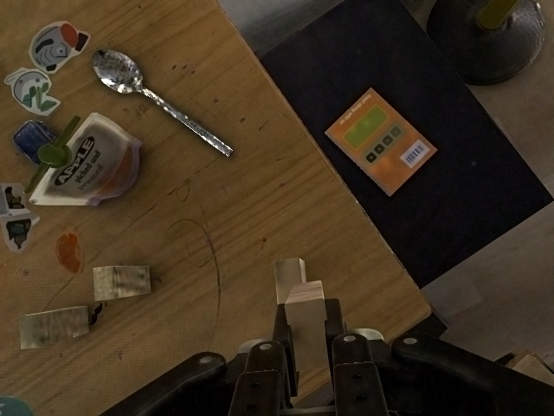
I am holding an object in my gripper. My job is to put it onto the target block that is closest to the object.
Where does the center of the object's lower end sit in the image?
x=311, y=305

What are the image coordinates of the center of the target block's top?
x=288, y=281

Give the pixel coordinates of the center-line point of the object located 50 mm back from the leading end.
x=310, y=321

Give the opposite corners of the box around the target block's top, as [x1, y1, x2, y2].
[273, 257, 304, 305]

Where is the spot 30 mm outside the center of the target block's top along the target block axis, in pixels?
x=284, y=283

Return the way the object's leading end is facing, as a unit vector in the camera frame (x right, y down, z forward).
[0.08, 0.08, 0.99]

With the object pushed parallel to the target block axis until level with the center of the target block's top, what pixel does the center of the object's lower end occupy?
x=311, y=303

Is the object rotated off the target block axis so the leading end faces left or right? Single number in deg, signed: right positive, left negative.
-1

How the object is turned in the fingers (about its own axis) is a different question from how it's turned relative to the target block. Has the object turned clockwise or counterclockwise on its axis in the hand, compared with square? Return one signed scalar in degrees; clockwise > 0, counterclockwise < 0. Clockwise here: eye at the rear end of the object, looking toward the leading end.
-3

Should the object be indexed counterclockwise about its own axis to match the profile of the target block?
no

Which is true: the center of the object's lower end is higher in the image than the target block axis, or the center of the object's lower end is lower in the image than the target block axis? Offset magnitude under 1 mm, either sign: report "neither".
lower

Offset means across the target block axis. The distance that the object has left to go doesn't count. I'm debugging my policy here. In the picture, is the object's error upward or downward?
Downward

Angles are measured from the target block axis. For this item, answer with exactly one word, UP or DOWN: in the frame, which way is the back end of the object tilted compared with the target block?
DOWN

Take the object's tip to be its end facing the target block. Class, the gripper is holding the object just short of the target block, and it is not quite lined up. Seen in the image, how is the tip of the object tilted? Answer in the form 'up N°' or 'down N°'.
up 2°
